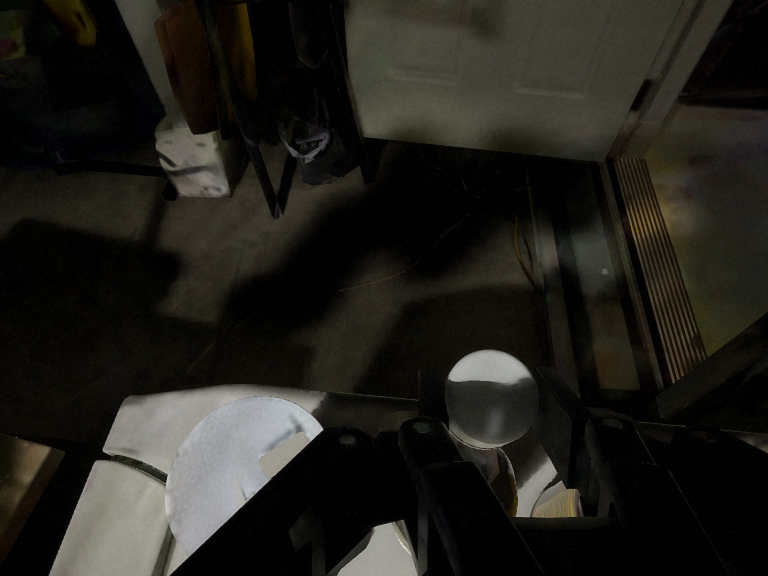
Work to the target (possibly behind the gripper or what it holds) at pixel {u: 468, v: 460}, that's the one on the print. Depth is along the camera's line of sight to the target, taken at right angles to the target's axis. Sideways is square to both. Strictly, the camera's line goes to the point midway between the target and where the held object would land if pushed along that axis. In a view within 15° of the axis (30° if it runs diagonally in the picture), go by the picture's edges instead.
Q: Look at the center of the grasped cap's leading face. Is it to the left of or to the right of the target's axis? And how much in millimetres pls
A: 4.8 mm left
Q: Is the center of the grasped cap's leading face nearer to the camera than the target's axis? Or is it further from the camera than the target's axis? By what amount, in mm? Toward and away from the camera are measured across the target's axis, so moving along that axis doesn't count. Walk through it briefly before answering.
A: Bottom at (482, 403), target at (468, 460)
Gap along the axis ≈ 38.9 mm
Pushed straight on, it lands at (467, 434)
Its miss has a component of 21.5 px further from the camera
Scale that way ≈ 2.37 px/mm
Offset = 21.5 / 2.37 = 9.1 mm
=> 9.1 mm further
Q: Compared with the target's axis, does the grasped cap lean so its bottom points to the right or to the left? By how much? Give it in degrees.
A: 6° left
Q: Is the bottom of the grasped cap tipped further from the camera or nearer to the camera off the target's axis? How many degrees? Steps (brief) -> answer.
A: If it were straight, the grasped cap would be seen about 22° from end-on
It's seen about 13° from end-on
Its top leans 22 - 13 = 9° nearer to the camera, so its bottom points further from the camera
=> 9° further
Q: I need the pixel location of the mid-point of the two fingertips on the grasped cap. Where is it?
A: (484, 392)
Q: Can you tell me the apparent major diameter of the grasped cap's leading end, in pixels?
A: 92
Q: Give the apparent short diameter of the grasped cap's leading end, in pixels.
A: 85
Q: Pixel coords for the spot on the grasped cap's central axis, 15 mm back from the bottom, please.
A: (490, 397)
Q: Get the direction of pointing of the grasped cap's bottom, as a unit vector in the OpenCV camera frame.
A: [0.01, 0.35, 0.94]
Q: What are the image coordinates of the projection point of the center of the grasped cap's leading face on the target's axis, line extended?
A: (483, 432)
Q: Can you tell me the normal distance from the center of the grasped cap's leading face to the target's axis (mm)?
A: 10.3
